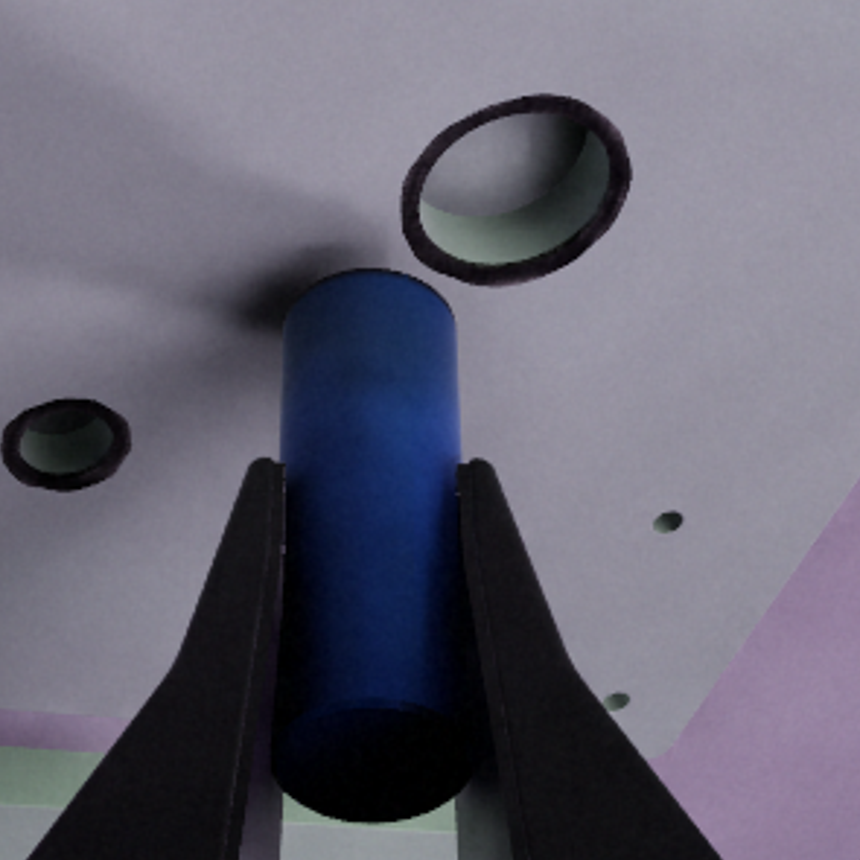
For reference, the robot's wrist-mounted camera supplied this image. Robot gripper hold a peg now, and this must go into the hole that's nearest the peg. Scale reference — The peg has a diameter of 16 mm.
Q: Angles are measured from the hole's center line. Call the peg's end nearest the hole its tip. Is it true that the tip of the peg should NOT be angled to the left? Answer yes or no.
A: no
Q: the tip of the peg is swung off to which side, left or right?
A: right
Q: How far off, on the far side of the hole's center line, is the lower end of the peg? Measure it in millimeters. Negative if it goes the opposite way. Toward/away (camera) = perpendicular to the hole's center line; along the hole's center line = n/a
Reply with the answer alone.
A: 4
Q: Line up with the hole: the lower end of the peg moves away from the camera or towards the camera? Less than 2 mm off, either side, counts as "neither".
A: Towards
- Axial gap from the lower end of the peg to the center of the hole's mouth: 6 mm
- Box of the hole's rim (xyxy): [420, 113, 610, 269]
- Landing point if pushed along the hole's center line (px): [356, 289]
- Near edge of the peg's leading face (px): [345, 266]
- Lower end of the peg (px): [369, 329]
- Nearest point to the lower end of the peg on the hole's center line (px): [531, 232]
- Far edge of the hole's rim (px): [537, 261]
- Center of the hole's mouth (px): [515, 193]
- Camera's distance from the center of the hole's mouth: 22.3 cm
